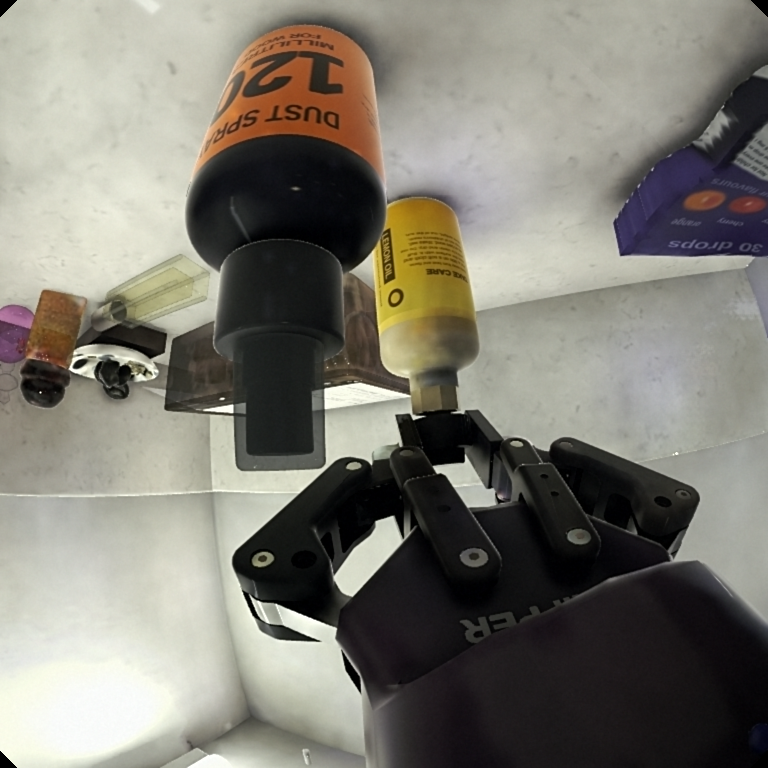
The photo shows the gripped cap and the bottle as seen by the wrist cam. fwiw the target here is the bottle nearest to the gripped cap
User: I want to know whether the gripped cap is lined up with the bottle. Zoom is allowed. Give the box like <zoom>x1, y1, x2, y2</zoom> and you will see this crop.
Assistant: <zoom>390, 400, 490, 500</zoom>
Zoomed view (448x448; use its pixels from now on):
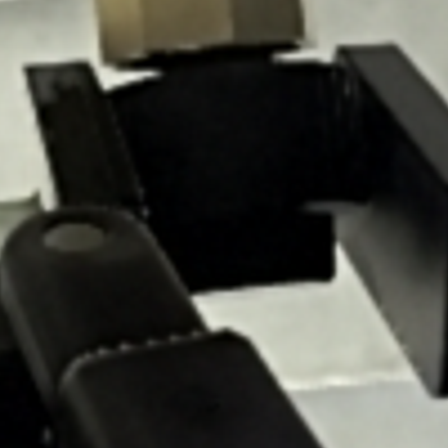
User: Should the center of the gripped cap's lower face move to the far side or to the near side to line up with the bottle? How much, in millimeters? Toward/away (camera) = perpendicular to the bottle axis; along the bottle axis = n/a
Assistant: Can't tell exactly from this view: somewhere between 10.0 mm to the near side and 6.0 mm to the far side. A closer look or another angle would help.
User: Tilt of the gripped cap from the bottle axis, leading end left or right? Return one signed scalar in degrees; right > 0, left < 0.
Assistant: -0.8
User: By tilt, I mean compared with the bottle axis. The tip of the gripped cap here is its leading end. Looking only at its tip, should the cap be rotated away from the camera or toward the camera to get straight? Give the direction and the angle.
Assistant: Toward the camera, 4.8°
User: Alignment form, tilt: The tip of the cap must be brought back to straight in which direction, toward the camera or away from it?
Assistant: The tip must be brought back 4.8° toward the camera.
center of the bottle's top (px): (210, 56)
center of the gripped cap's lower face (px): (220, 89)
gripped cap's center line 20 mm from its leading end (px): (242, 288)
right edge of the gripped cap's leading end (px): (355, 73)
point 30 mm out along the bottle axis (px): (239, 357)
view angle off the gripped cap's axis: 79.5°
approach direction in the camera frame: [-0.08, -0.97, 0.21]
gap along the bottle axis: 3.3 mm
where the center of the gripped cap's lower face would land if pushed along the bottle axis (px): (217, 56)
